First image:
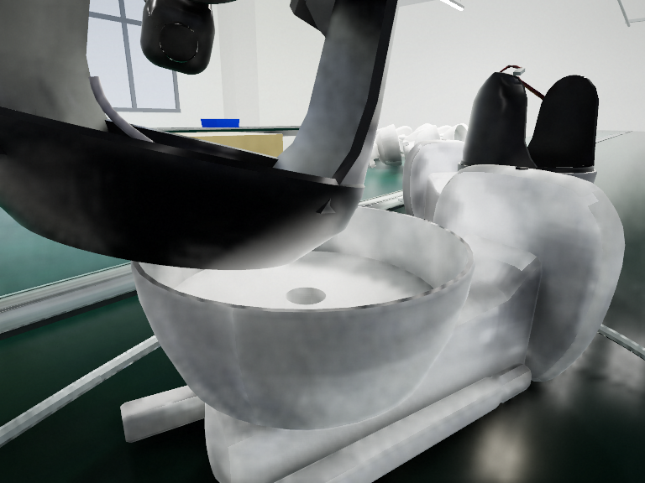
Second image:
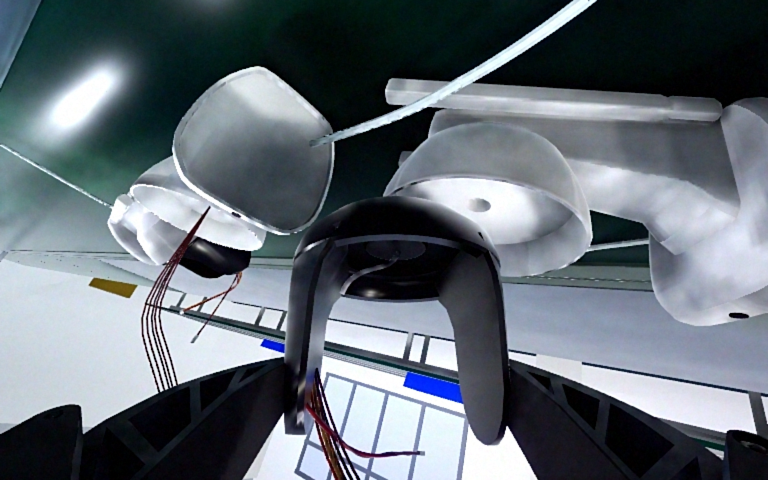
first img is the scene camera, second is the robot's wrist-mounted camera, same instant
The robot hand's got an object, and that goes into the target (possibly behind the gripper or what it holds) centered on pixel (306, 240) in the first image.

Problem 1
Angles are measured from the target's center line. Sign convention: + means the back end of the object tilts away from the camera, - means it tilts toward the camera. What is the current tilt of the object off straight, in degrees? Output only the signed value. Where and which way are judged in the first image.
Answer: +3
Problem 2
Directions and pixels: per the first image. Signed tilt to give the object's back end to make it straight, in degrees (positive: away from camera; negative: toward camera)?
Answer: -3°
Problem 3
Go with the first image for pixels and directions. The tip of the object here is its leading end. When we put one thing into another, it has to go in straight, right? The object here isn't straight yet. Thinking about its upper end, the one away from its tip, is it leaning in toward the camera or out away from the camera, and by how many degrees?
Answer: Out away from the camera, 3 degrees.
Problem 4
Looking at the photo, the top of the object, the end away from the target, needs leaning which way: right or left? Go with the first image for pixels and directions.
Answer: left
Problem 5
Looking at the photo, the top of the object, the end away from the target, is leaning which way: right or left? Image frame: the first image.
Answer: right
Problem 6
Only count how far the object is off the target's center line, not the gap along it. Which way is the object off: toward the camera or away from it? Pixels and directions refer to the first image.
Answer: Toward the camera, 6.6 mm.
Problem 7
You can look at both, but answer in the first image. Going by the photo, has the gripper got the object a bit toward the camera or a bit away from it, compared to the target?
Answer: A bit toward the camera, 6.6 mm.
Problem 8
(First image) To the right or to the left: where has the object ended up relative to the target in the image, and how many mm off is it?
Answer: To the left, 33.5 mm
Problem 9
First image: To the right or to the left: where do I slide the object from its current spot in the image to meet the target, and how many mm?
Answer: To the right, 33.5 mm
